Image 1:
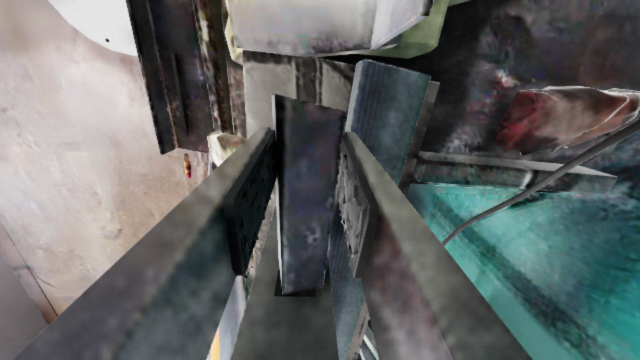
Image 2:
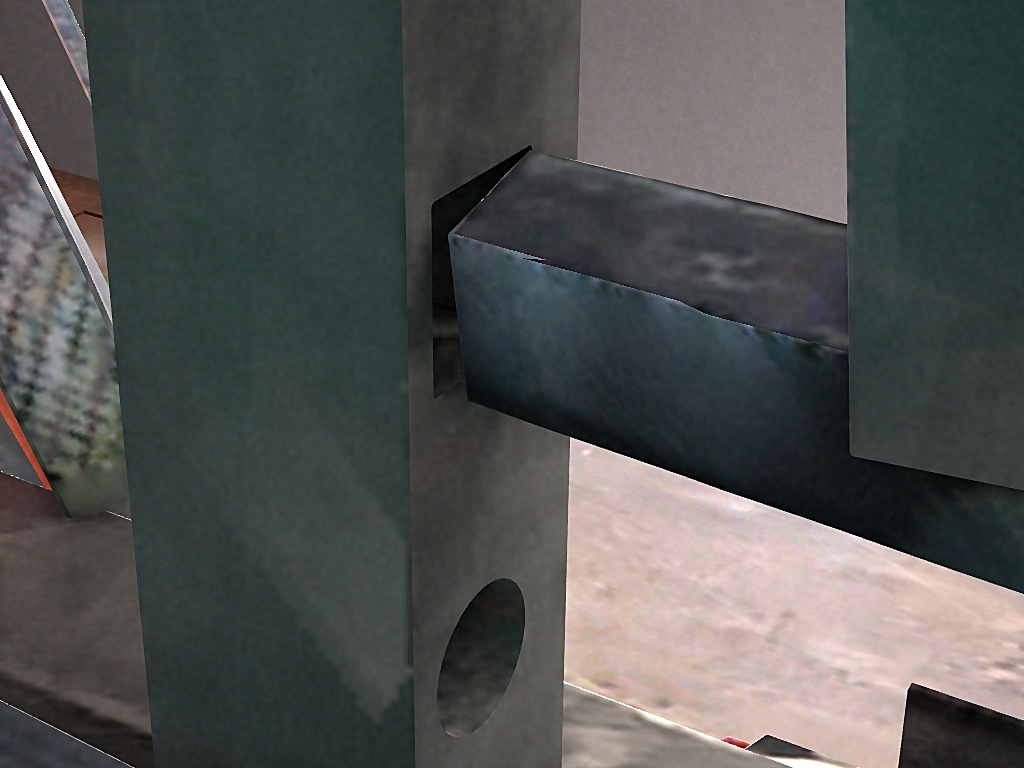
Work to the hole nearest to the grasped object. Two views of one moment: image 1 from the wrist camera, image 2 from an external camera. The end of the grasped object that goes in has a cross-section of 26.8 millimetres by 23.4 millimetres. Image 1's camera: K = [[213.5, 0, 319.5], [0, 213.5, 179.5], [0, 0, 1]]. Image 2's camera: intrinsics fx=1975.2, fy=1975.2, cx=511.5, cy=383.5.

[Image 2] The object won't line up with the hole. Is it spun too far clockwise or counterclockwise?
It's spun 12° too far counterclockwise.
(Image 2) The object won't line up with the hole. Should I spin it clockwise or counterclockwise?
Spin it 12° clockwise.
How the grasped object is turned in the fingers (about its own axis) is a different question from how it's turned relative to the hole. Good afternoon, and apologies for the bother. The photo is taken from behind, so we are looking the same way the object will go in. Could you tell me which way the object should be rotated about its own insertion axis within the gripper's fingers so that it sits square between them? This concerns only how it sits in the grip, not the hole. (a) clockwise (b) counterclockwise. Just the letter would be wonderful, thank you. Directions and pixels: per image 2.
a
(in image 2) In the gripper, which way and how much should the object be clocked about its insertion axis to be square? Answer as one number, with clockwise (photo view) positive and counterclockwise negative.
12°
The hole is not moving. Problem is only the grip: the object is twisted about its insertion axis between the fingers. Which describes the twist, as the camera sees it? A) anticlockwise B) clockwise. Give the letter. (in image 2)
A
